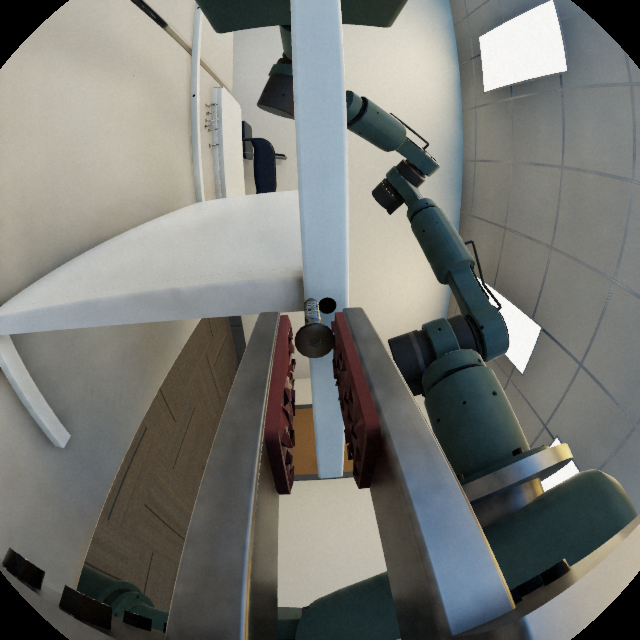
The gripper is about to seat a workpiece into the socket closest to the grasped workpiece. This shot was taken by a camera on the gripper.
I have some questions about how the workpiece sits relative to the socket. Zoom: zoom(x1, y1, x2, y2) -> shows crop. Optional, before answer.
zoom(260, 270, 360, 370)
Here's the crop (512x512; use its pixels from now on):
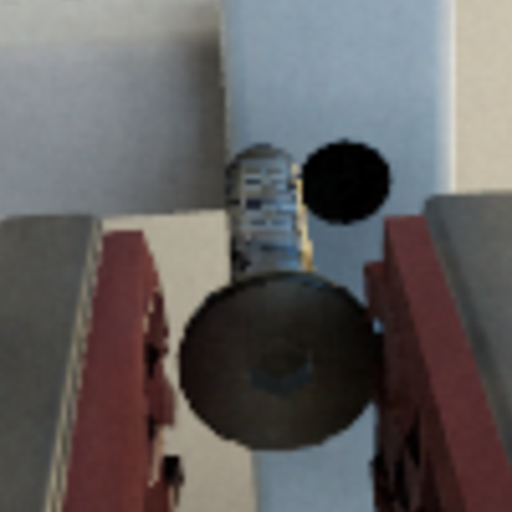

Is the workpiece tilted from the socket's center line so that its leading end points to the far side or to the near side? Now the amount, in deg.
Far side, 5 degrees

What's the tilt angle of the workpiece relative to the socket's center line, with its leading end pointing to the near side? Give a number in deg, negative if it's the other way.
-5

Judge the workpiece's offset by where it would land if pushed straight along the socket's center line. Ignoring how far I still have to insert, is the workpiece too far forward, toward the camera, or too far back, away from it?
It's too far forward.

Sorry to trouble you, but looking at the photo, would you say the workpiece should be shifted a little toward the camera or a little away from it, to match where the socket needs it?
away

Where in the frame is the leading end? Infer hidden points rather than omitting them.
(261, 175)

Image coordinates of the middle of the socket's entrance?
(344, 183)

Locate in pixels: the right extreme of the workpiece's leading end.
(297, 170)

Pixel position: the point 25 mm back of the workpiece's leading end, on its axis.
(279, 360)

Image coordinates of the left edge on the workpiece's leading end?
(225, 179)

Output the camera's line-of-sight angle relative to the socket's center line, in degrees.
28 degrees

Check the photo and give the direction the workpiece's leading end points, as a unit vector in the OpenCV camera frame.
[-0.06, -0.42, 0.90]

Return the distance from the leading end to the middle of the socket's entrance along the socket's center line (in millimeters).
2 mm

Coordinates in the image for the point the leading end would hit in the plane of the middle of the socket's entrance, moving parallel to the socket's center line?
(261, 164)

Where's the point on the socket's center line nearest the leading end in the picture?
(346, 194)
